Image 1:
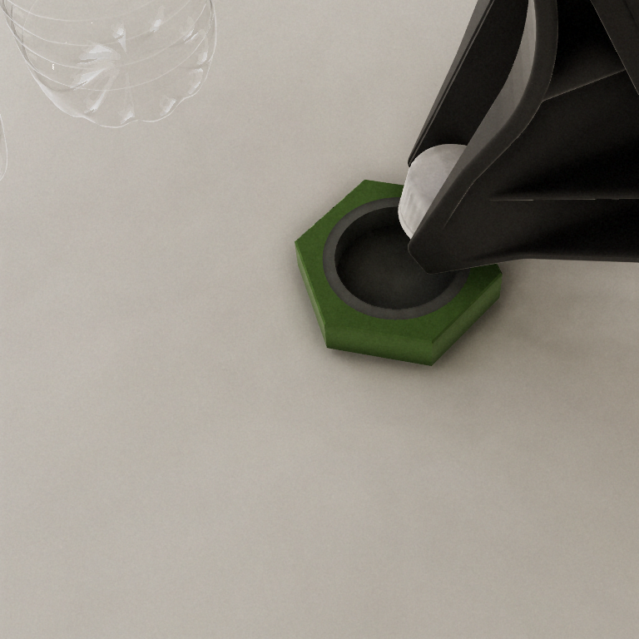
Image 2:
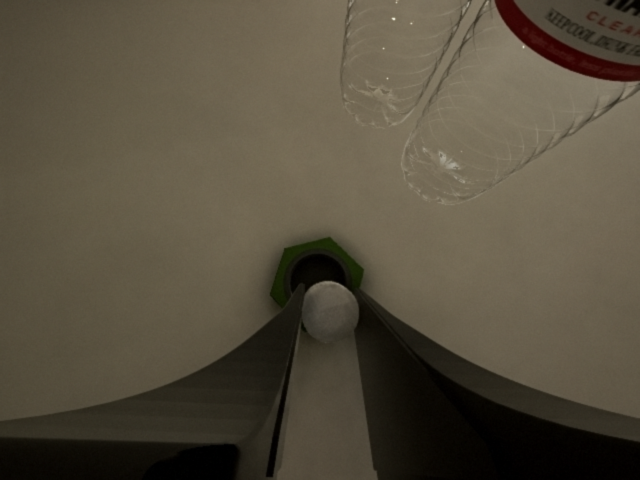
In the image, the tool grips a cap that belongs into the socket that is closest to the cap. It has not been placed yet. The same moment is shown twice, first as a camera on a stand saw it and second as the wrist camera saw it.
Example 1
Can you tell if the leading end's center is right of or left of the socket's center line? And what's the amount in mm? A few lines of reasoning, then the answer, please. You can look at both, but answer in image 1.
Leading end at [449, 216], socket at [396, 256]
Gap along the axis ≈ 9.6 mm
Pushed straight in, it lands at [448, 237]
Its miss has a component of 51.7 px right
Scale that way ≈ 3.63 px/mm
Offset = 51.7 / 3.63 = 14.2 mm
=> right, 14.2 mm
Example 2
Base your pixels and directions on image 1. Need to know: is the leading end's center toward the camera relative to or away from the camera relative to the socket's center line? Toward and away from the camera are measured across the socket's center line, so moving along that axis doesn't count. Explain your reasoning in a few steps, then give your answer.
Leading end at [449, 216], socket at [396, 256]
Gap along the axis ≈ 9.6 mm
Pushed straight in, it lands at [448, 237]
Its miss has a component of 19.6 px away from the camera
Scale that way ≈ 2.95 px/mm
Offset = 19.6 / 2.95 = 6.6 mm
=> away
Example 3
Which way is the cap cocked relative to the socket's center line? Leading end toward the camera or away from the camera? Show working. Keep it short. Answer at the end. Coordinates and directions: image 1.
Leading end at [449, 216]
10 mm back along its center line: [458, 192]
If it were straight, that would be at [451, 194]
The difference has a component of 2.1 px away from the camera
At about 3.01 px/mm, that's 2.1 / 3.01 = 0.7 mm
Its back end leans asin(0.7 / 10) = 4° that way, so its leading end points toward the camera
=> toward
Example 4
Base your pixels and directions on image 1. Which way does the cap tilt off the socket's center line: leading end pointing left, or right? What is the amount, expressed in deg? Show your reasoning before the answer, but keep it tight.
Leading end at [449, 216]
10 mm back along its center line: [458, 192]
If it were straight, that would be at [451, 194]
The difference has a component of 6.9 px right
At about 3.82 px/mm, that's 6.9 / 3.82 = 1.8 mm
Its back end leans asin(1.8 / 10) = 10° that way, so its leading end points left
=> left, 10 deg
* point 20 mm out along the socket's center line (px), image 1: [396, 212]
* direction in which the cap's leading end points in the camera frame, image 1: [-0.12, 0.57, 0.81]
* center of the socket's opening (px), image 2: [317, 281]
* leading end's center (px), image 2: [327, 307]
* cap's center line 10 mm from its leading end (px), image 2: [329, 311]
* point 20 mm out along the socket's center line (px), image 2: [318, 277]
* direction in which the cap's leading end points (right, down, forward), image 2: [-0.07, 0.09, 0.99]
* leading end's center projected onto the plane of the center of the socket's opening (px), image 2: [326, 307]
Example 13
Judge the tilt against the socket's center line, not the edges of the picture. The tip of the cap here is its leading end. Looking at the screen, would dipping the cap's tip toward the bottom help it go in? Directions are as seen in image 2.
Yes
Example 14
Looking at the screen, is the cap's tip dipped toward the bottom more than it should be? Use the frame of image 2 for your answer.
No
